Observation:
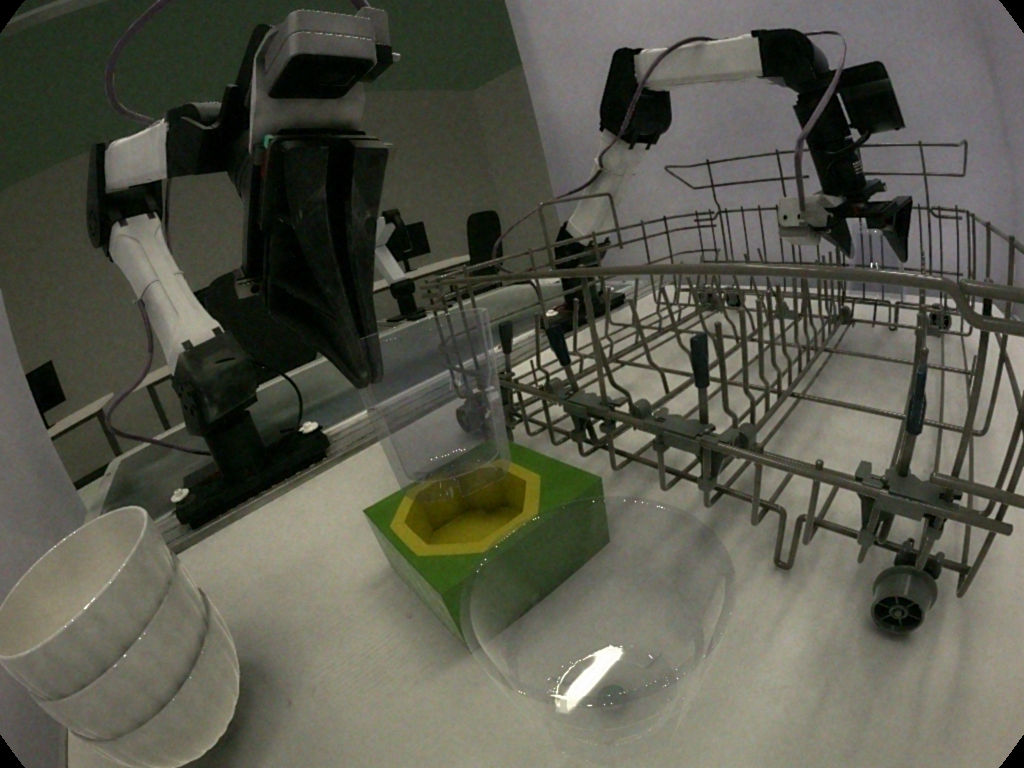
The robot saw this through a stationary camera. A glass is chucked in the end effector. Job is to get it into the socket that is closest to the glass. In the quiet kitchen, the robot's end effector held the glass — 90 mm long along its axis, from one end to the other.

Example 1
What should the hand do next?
Swing the glass's tail end 14 deg towards the camera, pivoting on its bottom. Move the glass 11.6 mm towards the camera. Then slide it straight in.
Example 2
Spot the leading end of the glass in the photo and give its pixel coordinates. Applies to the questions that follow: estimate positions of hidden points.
[458, 479]
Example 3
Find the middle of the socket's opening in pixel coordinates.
[465, 502]
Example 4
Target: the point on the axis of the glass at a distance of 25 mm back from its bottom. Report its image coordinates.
[445, 439]
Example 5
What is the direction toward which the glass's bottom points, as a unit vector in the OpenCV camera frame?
[0.25, 0.96, 0.11]
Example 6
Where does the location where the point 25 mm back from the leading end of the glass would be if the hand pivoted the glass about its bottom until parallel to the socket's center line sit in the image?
[445, 442]
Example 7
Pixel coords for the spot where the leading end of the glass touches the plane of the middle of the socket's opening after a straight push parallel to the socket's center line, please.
[462, 491]
